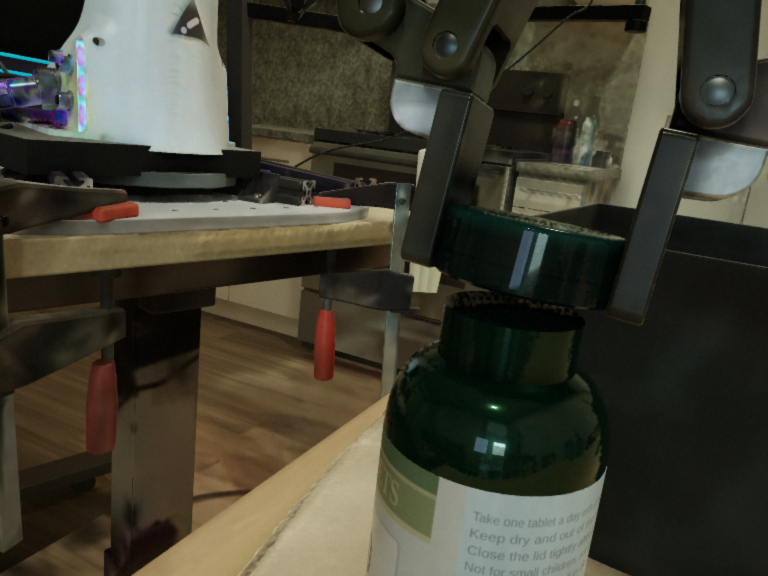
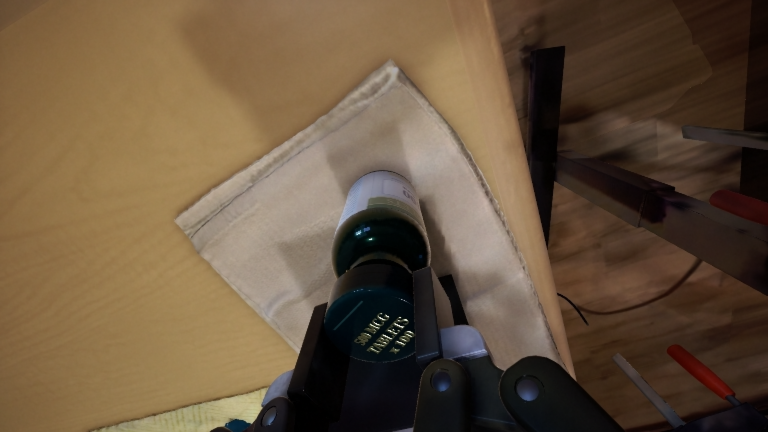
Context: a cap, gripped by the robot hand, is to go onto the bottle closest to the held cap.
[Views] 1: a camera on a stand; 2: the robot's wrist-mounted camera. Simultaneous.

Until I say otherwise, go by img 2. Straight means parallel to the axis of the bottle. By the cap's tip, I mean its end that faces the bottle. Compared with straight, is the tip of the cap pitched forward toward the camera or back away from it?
The tip is pitched forward toward the camera.

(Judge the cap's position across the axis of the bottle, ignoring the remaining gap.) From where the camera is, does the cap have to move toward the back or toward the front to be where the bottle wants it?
front

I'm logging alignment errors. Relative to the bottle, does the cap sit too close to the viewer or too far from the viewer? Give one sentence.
It sits too far from the viewer.

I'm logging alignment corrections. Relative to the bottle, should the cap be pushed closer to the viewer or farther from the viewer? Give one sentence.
It should be pushed closer to the viewer.
